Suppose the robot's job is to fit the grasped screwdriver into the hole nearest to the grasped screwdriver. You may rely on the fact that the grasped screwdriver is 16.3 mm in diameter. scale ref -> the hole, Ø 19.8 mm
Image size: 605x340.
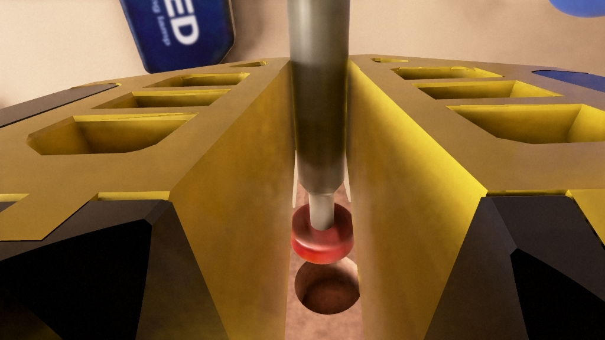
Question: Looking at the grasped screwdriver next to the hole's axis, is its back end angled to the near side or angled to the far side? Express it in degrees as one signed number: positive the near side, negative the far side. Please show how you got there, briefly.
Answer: If it were straight, the grasped screwdriver would be seen about 38° from end-on
It's seen about 41° from end-on
Its back end leans 41 - 38 = 3° to the far side, so its leading end points to the near side
Answer: -3
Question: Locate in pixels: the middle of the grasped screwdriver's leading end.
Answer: (322, 239)
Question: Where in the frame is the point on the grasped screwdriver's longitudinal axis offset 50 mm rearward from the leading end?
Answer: (318, 48)
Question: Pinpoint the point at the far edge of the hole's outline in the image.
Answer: (324, 253)
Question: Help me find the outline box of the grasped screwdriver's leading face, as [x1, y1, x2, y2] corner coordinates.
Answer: [290, 217, 354, 266]
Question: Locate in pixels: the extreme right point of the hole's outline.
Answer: (362, 277)
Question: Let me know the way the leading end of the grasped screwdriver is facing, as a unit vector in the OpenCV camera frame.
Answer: [0.04, 0.78, 0.62]
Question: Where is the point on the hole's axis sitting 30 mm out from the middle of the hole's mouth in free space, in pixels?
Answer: (318, 213)
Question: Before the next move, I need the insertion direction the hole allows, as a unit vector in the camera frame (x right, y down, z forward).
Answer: [0.12, 0.73, 0.67]
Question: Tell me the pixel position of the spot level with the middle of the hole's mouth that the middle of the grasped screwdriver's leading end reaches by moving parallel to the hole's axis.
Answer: (328, 281)
